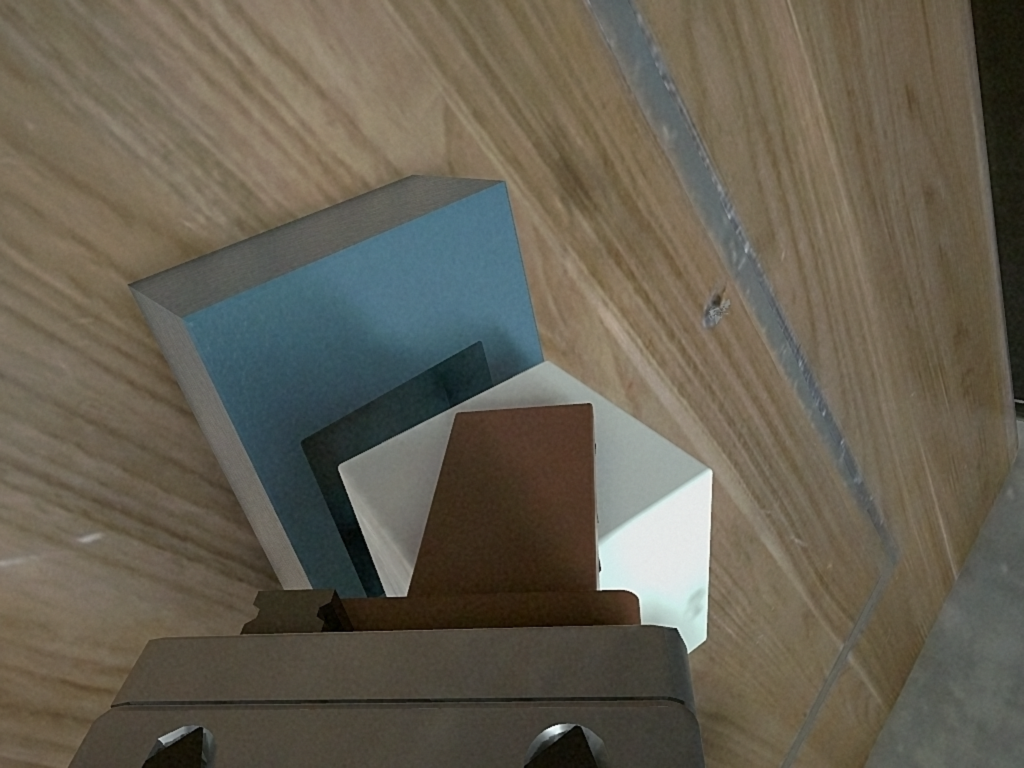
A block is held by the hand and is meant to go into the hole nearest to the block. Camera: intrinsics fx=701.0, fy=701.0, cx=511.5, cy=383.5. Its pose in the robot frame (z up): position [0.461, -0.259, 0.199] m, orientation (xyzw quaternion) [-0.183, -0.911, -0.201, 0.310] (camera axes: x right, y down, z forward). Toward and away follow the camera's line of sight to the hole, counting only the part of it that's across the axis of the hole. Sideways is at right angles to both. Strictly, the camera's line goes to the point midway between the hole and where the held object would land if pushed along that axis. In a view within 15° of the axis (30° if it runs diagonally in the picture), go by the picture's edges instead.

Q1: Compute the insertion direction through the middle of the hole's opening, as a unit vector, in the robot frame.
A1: [0.00, 0.00, -1.00]
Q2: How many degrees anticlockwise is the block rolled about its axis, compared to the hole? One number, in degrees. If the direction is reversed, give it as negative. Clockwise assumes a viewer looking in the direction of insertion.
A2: 0
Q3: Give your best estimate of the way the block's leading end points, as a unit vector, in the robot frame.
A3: [-0.14, -0.13, -0.98]
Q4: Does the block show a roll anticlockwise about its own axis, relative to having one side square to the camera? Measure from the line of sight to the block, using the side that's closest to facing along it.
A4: No
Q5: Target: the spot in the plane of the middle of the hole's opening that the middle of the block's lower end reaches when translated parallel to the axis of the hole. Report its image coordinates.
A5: [404, 452]
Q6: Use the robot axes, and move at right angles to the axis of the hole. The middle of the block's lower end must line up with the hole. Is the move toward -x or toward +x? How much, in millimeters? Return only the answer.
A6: -x, 4.3 mm
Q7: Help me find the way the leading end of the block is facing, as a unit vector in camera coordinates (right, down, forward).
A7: [-0.55, -0.42, 0.72]
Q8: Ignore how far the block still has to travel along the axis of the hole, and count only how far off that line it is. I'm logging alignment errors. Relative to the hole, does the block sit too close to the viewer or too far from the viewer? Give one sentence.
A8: It sits too close to the viewer.
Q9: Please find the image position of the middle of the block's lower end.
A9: [469, 492]
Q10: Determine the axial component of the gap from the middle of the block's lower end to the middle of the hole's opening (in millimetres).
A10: 29.8 mm
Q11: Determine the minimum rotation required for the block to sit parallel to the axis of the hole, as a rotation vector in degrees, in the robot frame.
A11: [7, -8, 0]
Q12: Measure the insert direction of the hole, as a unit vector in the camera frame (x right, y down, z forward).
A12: [-0.64, -0.25, 0.73]
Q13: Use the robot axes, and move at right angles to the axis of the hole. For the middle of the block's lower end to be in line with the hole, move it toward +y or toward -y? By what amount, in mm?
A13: +y, 9.1 mm
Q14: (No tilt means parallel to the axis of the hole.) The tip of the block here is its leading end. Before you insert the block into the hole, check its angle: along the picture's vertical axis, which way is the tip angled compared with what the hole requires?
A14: Up
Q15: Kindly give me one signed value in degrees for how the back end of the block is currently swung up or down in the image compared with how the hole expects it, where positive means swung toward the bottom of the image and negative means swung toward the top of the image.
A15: +11°
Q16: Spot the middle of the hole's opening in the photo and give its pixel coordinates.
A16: [425, 470]
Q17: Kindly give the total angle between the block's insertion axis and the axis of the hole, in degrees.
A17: 11°
